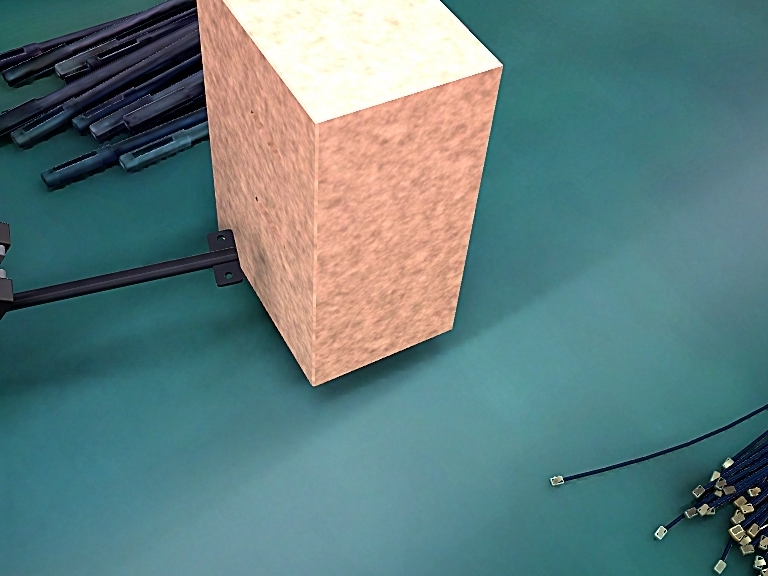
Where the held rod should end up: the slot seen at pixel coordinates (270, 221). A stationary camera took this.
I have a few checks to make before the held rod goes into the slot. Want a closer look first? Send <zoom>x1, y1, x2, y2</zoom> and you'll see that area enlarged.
<zoom>0, 60, 380, 440</zoom>
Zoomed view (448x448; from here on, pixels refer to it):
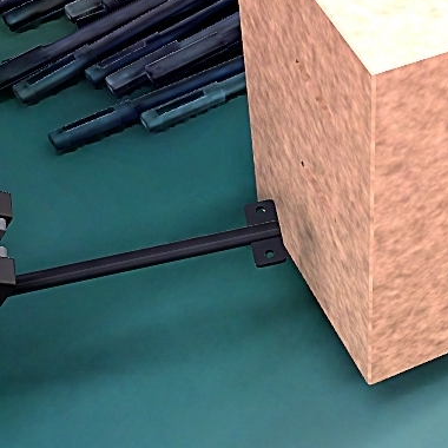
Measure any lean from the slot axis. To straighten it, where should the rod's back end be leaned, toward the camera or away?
It should be leaned toward the camera.
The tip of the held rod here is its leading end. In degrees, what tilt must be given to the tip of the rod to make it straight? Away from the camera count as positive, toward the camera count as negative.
+14°
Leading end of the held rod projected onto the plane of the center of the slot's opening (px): x=316, y=216
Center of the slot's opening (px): x=318, y=190
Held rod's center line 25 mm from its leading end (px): x=174, y=251
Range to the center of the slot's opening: 26.6 cm
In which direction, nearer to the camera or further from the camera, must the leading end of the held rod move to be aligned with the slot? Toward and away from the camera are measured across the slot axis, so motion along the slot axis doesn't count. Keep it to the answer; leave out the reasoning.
Nearer
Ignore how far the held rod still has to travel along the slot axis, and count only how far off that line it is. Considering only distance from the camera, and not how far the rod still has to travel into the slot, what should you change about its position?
Move it closer to the camera
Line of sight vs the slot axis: 74°
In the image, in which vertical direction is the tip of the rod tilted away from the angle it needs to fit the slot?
Down
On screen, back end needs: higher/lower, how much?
Lower, 7°
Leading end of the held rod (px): x=280, y=228
